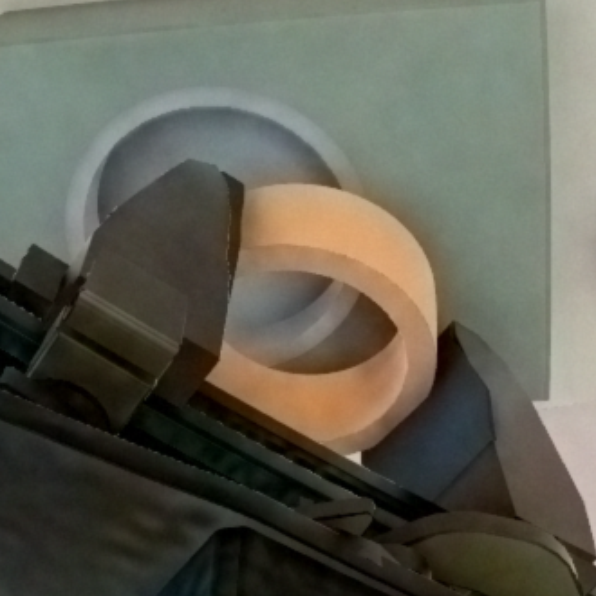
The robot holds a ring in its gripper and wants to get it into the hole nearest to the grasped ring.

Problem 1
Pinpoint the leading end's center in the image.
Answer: [302, 296]
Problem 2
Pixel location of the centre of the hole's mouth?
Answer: [215, 237]
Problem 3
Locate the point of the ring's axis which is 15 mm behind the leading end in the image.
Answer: [292, 360]
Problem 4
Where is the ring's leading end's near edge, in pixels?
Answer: [334, 187]
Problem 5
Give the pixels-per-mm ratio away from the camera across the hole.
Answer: 5.5
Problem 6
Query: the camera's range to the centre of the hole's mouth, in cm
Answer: 16.7 cm
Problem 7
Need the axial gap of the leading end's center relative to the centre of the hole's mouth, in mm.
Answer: 12 mm
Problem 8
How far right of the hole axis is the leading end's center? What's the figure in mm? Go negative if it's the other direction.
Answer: +16
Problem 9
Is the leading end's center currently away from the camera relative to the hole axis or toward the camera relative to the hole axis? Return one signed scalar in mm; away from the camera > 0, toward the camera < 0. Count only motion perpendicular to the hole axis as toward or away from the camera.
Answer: +1
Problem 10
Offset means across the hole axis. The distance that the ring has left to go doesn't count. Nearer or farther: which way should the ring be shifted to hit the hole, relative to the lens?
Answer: Nearer
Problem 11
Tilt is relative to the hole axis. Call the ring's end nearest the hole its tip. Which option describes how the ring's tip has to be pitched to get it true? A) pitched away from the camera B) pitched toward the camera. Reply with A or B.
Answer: A
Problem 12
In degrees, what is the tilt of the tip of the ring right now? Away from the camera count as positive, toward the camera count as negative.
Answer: -11°
